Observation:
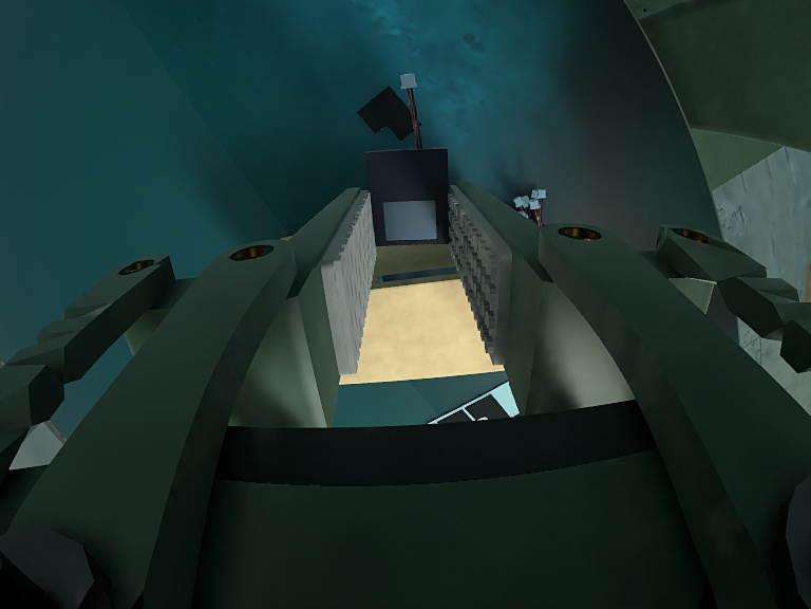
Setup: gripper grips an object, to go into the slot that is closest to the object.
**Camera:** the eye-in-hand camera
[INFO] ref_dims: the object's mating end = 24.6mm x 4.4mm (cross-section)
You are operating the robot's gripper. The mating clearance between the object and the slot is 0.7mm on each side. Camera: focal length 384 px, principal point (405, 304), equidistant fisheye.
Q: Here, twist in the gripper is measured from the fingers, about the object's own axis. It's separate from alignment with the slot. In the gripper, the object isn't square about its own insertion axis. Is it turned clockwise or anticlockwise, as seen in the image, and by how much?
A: clockwise, 5°
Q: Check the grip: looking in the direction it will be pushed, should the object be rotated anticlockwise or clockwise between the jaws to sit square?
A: It should be rotated anticlockwise between the jaws.
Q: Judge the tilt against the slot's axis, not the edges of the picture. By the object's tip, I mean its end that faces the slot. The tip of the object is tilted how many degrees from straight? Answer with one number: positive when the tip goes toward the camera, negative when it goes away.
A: -4°
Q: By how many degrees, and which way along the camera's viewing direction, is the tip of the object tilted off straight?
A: 4° away from the camera
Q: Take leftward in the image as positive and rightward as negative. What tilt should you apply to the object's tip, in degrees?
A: -6°
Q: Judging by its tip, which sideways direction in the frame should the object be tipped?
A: Right
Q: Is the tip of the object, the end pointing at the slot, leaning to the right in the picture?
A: No
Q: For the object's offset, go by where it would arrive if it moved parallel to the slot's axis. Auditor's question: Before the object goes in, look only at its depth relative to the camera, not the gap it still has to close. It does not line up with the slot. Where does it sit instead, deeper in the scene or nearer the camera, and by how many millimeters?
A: Nearer the camera, 2.9 mm
